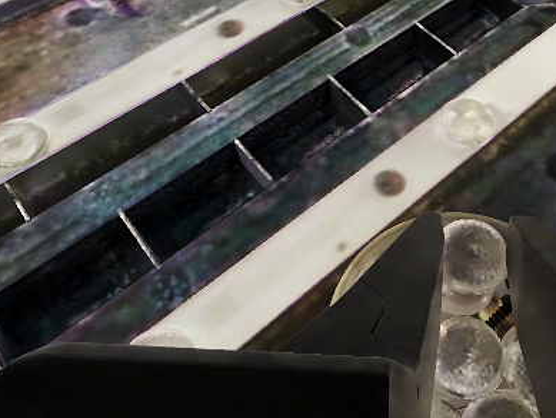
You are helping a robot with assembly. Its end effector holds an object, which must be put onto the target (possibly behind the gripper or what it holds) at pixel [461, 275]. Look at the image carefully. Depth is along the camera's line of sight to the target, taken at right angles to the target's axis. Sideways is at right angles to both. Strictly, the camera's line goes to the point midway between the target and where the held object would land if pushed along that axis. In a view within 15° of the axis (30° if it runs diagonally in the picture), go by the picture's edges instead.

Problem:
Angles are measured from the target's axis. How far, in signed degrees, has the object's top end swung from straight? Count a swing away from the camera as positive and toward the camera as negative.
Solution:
-6°
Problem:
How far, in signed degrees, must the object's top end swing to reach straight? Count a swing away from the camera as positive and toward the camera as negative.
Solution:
+6°
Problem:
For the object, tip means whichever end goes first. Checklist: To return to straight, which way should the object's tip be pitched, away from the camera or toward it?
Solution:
The tip should be pitched 6° toward the camera.
